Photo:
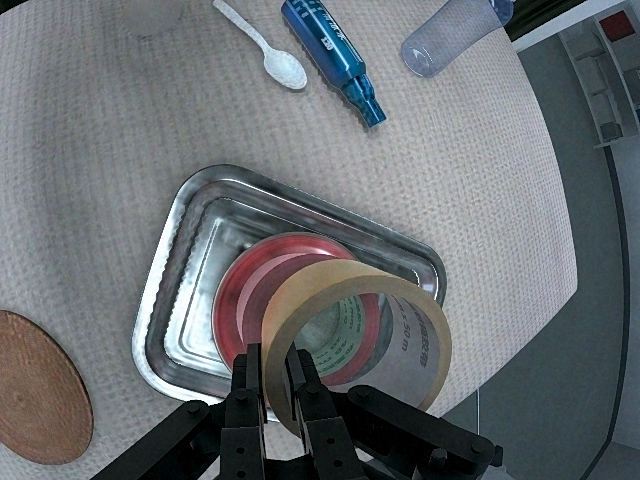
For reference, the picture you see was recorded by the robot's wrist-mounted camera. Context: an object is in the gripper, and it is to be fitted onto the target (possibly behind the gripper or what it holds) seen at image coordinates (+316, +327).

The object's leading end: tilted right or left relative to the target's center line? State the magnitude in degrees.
right, 9°

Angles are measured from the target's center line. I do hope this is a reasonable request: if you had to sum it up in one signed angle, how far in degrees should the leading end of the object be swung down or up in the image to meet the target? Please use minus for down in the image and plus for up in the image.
-6°

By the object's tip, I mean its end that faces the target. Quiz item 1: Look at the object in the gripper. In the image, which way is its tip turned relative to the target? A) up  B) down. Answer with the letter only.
A

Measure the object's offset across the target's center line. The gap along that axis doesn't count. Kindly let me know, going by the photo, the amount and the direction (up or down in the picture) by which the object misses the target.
Up, 1.9 mm

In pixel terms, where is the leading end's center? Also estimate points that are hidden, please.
(336, 332)

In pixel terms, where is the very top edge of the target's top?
(316, 253)

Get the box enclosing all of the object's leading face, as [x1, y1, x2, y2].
[261, 259, 403, 395]

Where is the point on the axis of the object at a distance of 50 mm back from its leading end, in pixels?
(362, 367)

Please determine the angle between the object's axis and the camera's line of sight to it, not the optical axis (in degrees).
25°

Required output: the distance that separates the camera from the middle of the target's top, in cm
21.6 cm

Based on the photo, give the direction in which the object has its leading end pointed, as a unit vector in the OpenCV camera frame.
[-0.19, -0.06, 0.98]

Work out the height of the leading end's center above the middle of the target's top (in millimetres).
25.7 mm

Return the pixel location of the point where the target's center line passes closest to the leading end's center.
(330, 336)

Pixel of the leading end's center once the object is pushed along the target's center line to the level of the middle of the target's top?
(322, 324)
